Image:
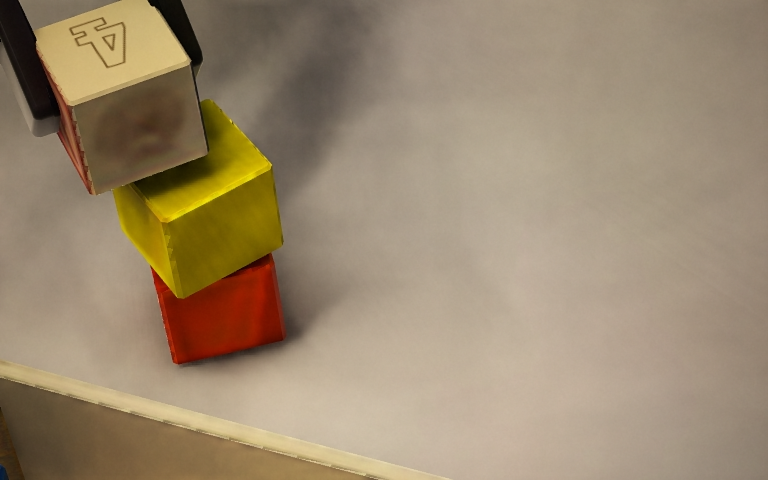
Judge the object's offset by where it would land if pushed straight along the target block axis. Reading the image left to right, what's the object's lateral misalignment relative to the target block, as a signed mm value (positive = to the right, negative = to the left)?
-12.1 mm
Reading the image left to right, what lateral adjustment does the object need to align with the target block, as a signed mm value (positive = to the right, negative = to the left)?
+12.1 mm
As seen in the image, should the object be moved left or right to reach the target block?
Right
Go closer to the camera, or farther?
Closer.
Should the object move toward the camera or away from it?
toward
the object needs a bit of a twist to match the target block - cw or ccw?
ccw
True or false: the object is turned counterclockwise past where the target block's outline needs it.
False
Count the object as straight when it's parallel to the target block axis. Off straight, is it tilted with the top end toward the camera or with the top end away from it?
Top away
